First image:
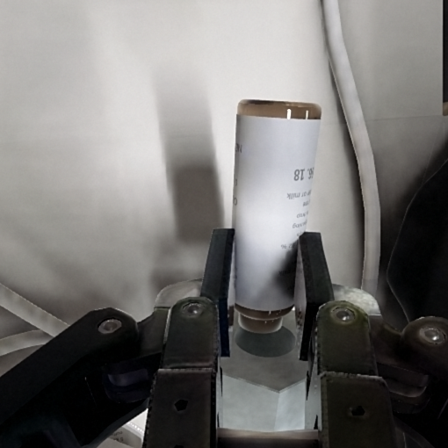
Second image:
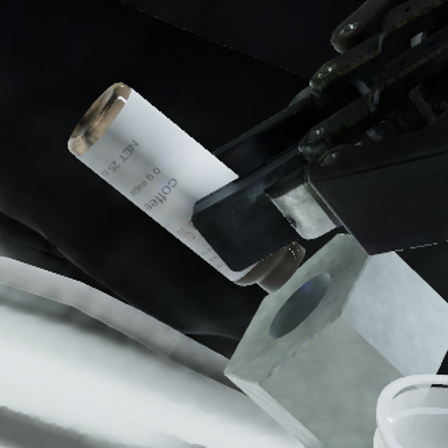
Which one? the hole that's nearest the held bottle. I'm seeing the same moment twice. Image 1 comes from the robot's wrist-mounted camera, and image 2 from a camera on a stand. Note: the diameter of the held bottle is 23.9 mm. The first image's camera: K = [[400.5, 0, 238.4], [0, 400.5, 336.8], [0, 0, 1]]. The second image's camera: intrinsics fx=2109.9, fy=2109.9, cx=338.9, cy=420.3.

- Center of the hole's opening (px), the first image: x=265, y=338
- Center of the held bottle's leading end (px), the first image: x=260, y=322
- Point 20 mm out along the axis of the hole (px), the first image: x=270, y=294
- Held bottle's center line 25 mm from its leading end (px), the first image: x=266, y=256
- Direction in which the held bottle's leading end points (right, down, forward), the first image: [-0.05, 0.86, 0.51]
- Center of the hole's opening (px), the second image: x=299, y=306
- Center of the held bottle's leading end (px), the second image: x=286, y=270
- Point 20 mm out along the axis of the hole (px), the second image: x=250, y=260
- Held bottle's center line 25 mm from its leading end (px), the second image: x=218, y=216
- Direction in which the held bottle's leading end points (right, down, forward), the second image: [0.74, 0.59, 0.33]
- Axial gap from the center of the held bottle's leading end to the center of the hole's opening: 12 mm
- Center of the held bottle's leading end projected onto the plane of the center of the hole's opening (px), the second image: x=315, y=298
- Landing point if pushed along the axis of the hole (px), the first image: x=257, y=348
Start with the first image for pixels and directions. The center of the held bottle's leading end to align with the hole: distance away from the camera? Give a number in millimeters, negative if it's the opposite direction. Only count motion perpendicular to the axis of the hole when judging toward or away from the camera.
7
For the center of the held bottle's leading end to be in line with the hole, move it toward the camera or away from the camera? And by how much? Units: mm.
7 mm away
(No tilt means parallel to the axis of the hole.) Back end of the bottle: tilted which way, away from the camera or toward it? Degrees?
Away from the camera, 4°
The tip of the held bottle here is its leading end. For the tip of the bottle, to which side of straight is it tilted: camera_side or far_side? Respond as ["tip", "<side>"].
["tip", "camera_side"]
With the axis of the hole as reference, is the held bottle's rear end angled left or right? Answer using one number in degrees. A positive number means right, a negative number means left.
-1
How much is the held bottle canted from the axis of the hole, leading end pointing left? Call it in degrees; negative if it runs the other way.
-1
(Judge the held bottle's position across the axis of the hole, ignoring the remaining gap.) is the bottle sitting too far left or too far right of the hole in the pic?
too far left
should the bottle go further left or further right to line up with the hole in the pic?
further right
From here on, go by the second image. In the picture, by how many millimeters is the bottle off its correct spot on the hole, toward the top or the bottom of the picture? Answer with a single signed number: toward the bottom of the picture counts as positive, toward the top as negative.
-5 mm
